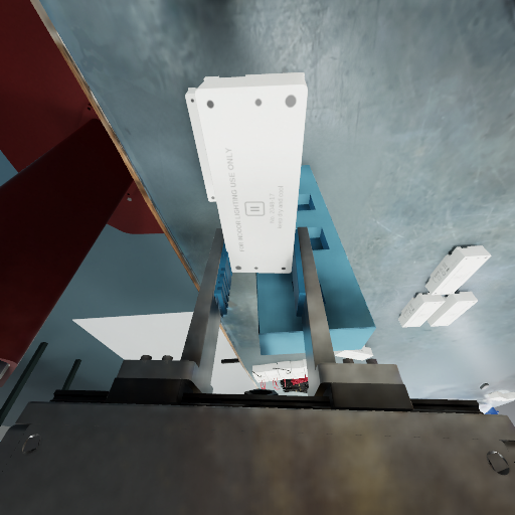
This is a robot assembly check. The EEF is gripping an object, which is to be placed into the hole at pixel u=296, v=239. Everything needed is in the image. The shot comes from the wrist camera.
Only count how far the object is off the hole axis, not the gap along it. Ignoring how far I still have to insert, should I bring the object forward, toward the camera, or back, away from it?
I should bring it back.
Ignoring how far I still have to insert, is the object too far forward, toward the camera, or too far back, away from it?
It's too far forward.
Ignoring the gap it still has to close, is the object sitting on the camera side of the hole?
Yes
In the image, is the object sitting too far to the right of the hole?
No
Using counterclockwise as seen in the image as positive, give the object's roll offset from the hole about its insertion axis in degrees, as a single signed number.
-6
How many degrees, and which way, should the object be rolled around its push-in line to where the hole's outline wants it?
6° counterclockwise.
